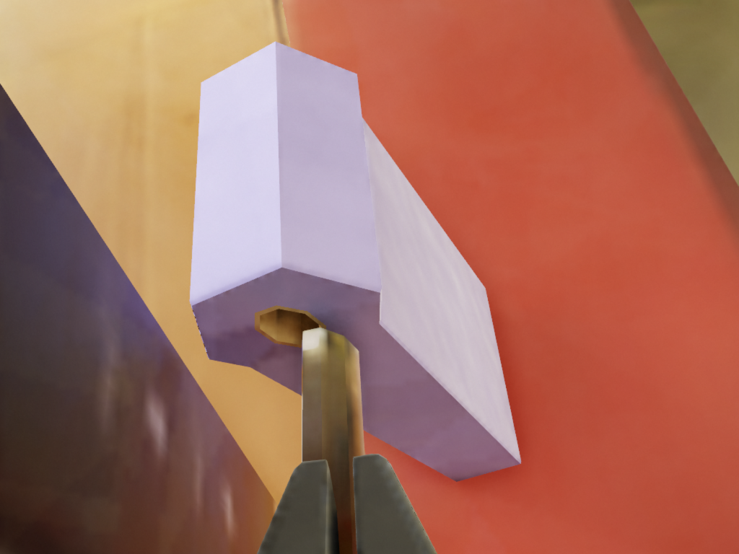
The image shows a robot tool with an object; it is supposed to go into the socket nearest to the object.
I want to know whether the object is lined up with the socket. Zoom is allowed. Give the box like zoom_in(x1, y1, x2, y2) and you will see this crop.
zoom_in(170, 220, 470, 520)
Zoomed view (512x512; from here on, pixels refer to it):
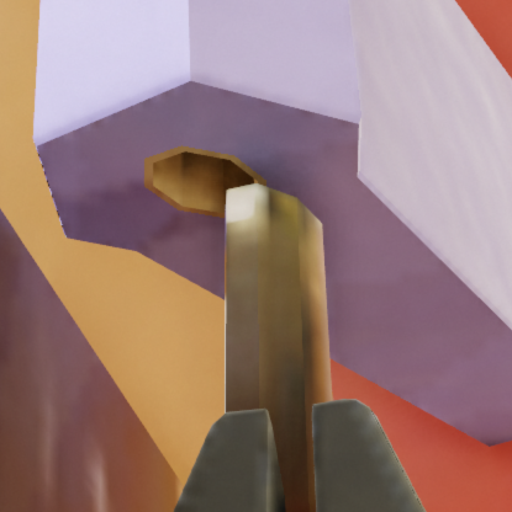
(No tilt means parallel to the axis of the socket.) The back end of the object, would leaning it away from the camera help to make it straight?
Yes
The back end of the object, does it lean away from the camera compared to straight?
No
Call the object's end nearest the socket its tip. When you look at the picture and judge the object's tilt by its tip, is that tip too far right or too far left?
The tip is too far right.
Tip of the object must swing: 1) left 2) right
1
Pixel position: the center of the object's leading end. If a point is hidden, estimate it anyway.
(273, 212)
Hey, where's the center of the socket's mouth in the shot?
(205, 183)
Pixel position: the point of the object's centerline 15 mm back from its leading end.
(277, 379)
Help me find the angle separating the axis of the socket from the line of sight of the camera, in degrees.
58
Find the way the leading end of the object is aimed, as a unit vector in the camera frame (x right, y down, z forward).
[-0.06, -0.73, 0.68]
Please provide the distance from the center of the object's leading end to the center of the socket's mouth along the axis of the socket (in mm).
2.9
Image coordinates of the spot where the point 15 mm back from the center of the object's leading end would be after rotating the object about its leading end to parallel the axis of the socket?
(285, 392)
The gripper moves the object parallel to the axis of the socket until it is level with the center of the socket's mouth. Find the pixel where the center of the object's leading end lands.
(271, 180)
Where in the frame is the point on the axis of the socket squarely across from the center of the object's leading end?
(206, 215)
